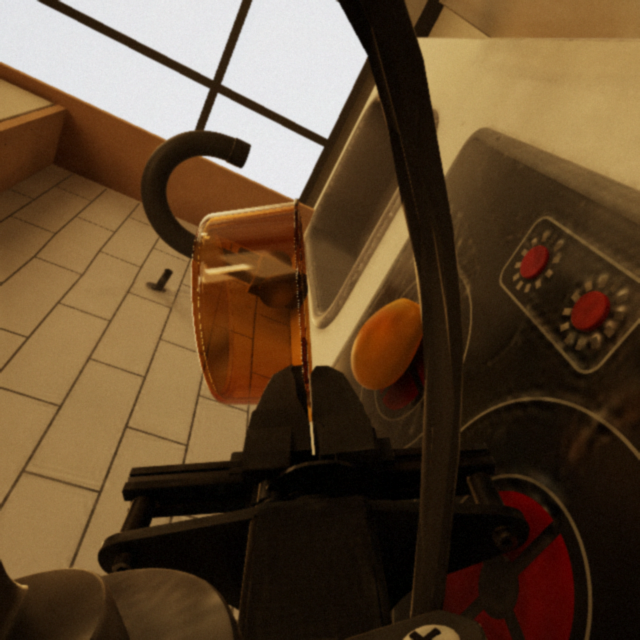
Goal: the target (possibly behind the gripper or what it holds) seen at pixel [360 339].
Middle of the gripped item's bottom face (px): (306, 303)
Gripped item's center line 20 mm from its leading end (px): (258, 307)
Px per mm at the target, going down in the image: 2.2
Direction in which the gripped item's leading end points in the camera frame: [1.00, -0.07, 0.00]
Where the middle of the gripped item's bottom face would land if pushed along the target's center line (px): (374, 331)
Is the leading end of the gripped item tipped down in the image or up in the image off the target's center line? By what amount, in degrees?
26° up
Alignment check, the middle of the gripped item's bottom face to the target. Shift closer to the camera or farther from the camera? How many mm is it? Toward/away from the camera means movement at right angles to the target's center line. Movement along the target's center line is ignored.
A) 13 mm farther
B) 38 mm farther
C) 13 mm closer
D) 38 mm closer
A
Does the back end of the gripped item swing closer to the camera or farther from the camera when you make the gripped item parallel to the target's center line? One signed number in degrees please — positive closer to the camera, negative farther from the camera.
+15
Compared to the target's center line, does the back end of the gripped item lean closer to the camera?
No
